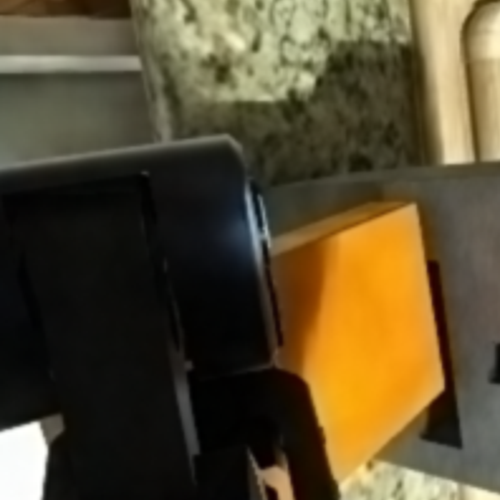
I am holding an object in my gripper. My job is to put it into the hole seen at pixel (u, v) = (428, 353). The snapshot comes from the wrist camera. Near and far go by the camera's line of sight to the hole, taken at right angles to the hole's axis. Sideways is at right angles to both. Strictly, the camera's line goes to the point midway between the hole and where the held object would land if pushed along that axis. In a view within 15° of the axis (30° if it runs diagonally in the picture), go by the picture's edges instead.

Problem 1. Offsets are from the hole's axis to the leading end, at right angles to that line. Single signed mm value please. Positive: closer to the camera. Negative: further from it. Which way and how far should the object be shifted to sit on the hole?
-11.4
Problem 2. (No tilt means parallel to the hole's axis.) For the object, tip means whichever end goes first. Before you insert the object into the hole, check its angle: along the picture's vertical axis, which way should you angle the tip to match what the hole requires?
Down
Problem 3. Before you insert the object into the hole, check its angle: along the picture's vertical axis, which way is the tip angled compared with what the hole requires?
Up
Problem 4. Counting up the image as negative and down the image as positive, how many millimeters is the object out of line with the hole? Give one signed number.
-20.6 mm
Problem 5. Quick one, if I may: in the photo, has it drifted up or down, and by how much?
Up, 20.6 mm
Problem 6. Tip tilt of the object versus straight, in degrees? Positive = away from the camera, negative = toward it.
+5°
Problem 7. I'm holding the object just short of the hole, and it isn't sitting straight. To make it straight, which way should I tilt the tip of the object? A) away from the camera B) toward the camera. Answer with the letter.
B
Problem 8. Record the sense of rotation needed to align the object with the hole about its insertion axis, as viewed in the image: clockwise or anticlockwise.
anticlockwise
